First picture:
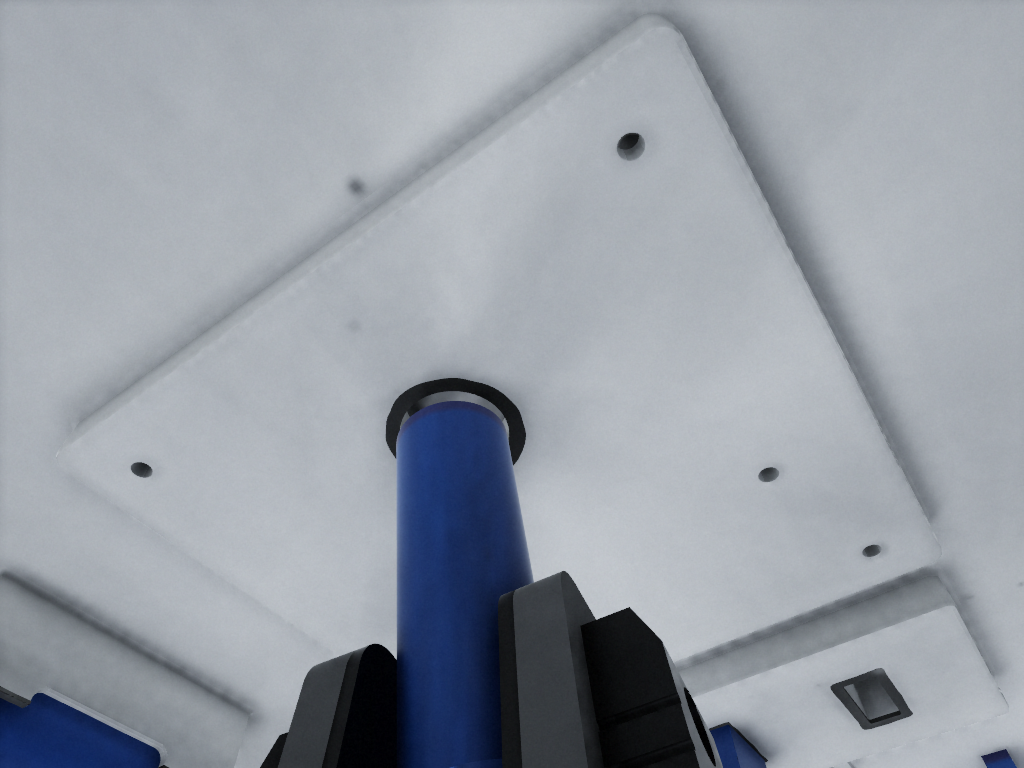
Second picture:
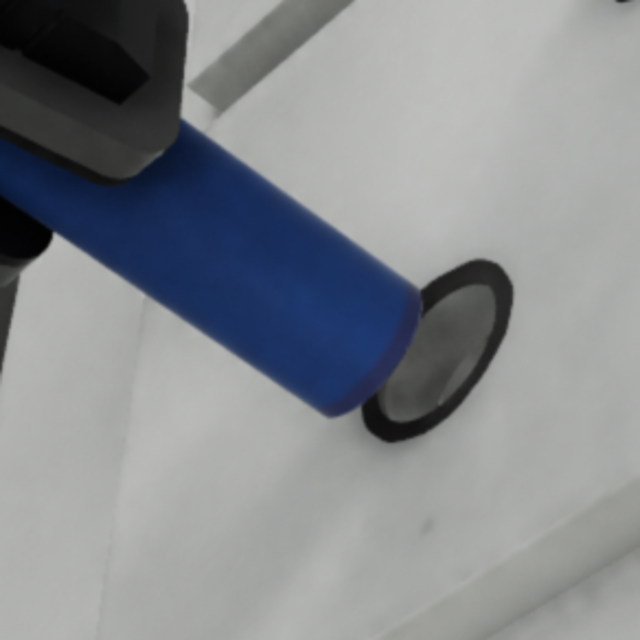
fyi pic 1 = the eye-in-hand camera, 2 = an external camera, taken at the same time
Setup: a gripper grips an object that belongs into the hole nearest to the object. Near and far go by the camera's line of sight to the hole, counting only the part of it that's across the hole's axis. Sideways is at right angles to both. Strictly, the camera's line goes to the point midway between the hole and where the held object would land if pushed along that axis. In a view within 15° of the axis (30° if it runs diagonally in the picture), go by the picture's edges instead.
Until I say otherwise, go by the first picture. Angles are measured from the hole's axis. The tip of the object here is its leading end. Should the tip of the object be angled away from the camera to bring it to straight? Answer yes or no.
yes
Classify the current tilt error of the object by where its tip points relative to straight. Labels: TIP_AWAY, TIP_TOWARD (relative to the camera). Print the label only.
TIP_TOWARD
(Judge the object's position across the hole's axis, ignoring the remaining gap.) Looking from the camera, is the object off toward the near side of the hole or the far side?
Near side
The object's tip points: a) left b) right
a
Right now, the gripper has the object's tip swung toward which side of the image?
Left
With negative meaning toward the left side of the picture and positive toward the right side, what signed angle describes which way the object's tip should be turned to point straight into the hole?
+7°
